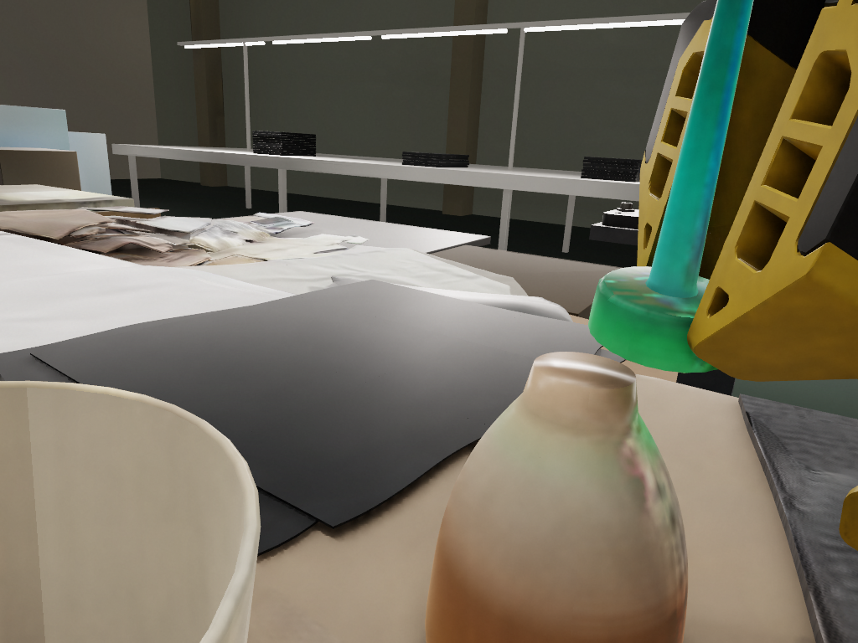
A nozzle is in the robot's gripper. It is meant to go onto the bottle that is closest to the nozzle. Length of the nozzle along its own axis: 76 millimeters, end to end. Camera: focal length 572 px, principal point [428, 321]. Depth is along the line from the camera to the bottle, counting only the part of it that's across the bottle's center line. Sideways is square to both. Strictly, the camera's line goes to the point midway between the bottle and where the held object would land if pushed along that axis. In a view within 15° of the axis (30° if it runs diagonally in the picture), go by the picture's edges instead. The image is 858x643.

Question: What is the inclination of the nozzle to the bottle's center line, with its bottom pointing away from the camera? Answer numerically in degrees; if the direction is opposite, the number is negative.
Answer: 9
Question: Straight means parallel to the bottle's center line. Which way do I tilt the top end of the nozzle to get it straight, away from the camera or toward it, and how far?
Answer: Away from the camera, 9 degrees
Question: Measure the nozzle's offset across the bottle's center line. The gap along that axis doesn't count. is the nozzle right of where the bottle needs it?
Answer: yes
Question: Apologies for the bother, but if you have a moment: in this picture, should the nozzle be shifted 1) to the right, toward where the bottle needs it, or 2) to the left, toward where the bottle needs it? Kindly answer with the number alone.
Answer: 2
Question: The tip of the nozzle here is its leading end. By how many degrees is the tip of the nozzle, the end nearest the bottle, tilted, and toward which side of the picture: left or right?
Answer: 3° to the left
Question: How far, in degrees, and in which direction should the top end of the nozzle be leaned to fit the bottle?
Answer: 3° to the left
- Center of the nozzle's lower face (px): [657, 338]
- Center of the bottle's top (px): [583, 368]
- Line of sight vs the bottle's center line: 70 degrees
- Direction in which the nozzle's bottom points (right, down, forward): [-0.06, 0.89, 0.45]
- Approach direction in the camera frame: [-0.05, 0.96, 0.29]
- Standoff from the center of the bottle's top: 9.4 mm
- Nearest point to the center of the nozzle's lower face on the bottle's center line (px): [588, 331]
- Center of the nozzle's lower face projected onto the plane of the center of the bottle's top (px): [650, 376]
